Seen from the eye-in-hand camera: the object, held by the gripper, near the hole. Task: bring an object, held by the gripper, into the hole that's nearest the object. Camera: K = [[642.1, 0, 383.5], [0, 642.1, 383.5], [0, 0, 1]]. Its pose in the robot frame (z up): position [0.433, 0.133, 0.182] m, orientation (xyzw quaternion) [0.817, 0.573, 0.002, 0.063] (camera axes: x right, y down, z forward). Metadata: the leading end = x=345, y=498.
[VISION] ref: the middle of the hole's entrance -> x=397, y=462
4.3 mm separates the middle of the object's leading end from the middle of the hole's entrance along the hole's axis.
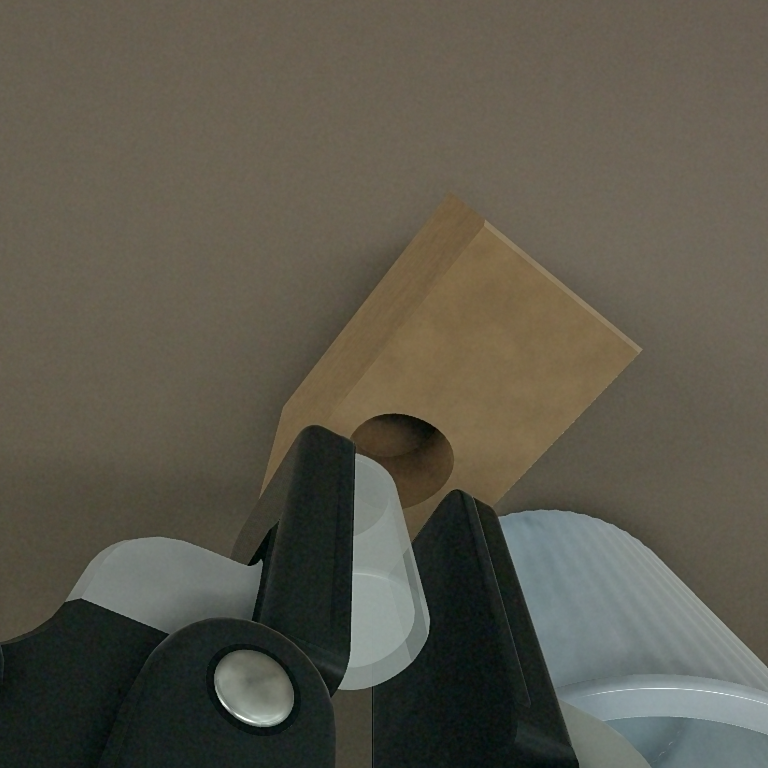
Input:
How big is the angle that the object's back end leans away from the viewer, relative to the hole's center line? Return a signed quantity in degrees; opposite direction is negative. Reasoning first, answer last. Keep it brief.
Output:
If it were straight, the object would be seen about 32° from end-on
It's seen about 24° from end-on
Its back end leans 32 - 24 = 8° toward the viewer, so its leading end points away from the viewer
Answer: -8
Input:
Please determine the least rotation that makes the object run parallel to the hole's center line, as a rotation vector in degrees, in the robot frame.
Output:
[7, 7, -2]
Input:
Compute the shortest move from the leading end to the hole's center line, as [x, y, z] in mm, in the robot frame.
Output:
[-0.5, 9.2, 0.2]
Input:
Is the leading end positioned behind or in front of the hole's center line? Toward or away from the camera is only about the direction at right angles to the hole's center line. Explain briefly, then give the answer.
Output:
Leading end at x=345, y=498, hole at x=397, y=462
Gap along the axis ≈ 4.3 mm
Pushed straight in, it lands at x=345, y=484
Its miss has a component of 19.0 px away from the viewer
Scale that way ≈ 5.41 px/mm
Offset = 19.0 / 5.41 = 3.5 mm
Answer: behind
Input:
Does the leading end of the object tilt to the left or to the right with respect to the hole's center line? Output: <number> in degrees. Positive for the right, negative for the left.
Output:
-4
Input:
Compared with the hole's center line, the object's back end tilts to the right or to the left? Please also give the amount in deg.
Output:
right, 4°
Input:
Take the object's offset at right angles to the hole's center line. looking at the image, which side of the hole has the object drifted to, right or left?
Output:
left
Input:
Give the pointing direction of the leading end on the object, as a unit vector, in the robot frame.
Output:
[-0.18, -0.12, -0.98]
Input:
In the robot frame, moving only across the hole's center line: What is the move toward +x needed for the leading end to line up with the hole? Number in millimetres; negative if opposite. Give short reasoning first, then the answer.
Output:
Move to the right ≈ 8.5 mm, along [0.31, 0.95, -0.10]
Move away from the viewer ≈ -3.5 mm, along [0.90, -0.33, -0.28]
x: 8.5 × 0.31 + -3.5 × 0.9 = -0.5 mm
Answer: -0.5
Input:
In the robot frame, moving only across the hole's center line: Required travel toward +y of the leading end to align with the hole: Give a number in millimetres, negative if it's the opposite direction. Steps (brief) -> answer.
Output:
Move to the right ≈ 8.5 mm, along [0.31, 0.95, -0.10]
Move away from the viewer ≈ -3.5 mm, along [0.90, -0.33, -0.28]
y: 8.5 × 0.95 + -3.5 × -0.33 = 9.2 mm
Answer: 9.2
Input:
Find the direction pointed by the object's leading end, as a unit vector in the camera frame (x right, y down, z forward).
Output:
[-0.10, -0.23, 0.97]
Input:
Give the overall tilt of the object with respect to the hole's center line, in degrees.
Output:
10°
